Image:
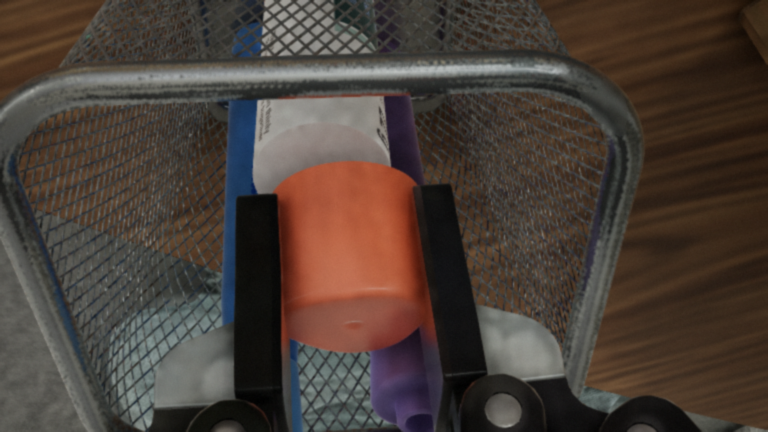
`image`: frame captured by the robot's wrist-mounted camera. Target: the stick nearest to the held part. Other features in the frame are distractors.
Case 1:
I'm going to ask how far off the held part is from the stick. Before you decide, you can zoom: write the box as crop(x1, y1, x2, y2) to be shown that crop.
crop(200, 0, 550, 350)
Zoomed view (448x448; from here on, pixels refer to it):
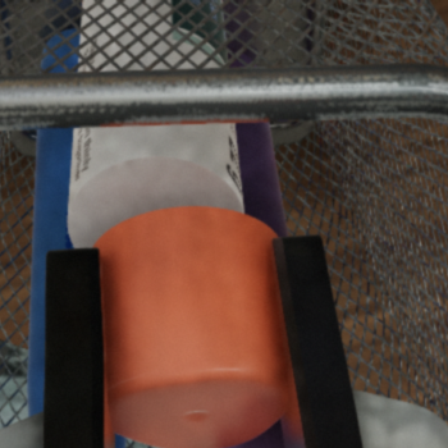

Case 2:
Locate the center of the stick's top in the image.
(156, 226)

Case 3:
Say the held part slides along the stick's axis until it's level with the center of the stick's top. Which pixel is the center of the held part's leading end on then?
(184, 224)

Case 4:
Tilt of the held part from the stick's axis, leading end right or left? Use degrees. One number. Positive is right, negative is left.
-1

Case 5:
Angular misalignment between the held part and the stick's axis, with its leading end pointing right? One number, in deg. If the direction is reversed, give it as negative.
-1

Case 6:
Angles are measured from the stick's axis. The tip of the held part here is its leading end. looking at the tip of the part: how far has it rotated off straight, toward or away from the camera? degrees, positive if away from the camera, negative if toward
-16°

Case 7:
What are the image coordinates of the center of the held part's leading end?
(186, 258)

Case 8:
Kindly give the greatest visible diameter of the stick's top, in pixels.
178 px

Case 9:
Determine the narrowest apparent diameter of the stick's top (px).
132 px

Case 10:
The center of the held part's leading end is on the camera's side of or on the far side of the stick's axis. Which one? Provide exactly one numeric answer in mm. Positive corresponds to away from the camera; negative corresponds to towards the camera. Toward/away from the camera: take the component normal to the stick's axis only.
-0.2

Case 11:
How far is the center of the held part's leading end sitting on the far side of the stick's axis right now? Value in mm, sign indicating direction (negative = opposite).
-0.2

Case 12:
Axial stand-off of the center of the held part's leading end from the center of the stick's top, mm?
7.4 mm

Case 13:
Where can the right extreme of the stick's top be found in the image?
(245, 224)
